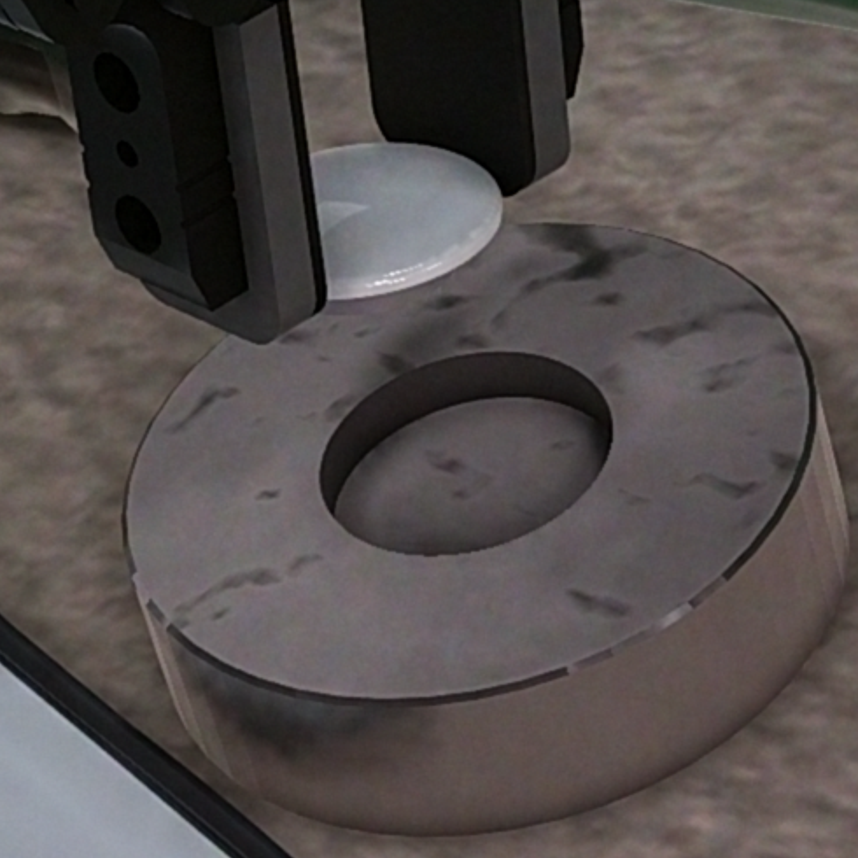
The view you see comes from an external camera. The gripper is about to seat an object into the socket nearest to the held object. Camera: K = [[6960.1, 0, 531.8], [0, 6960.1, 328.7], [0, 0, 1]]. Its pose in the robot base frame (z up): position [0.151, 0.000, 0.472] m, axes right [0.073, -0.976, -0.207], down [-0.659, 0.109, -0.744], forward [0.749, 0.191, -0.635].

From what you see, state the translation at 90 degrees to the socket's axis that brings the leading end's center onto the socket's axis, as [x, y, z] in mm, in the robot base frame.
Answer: [-12.3, -8.2, 0.0]
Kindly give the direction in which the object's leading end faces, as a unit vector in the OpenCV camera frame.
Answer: [0.12, 0.86, 0.49]
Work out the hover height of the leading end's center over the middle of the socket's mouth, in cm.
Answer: 1.53 cm
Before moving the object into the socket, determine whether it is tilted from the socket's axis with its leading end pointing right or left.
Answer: left
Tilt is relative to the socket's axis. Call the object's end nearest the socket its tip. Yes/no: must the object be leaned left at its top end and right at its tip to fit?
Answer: yes
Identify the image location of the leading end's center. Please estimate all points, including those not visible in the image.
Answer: (364, 268)
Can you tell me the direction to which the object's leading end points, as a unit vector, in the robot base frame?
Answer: [-0.20, 0.07, -0.98]
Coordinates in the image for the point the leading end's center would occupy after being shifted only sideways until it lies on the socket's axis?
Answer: (433, 339)
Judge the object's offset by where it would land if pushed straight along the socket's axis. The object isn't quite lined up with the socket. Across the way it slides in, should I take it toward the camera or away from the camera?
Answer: toward
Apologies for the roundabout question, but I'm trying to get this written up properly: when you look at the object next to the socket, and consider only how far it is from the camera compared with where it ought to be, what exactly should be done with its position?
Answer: Move it closer to the camera
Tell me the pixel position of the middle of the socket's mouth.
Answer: (465, 452)
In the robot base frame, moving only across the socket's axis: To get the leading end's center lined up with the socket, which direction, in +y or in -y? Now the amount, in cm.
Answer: -y, 0.82 cm
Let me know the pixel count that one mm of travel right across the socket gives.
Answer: 9.9
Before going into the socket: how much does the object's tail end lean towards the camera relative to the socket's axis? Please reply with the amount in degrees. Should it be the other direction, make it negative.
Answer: -10
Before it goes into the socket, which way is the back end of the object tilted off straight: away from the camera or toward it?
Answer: The back end is tilted 10° away from the camera.
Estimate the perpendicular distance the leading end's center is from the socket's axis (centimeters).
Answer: 1.48 cm
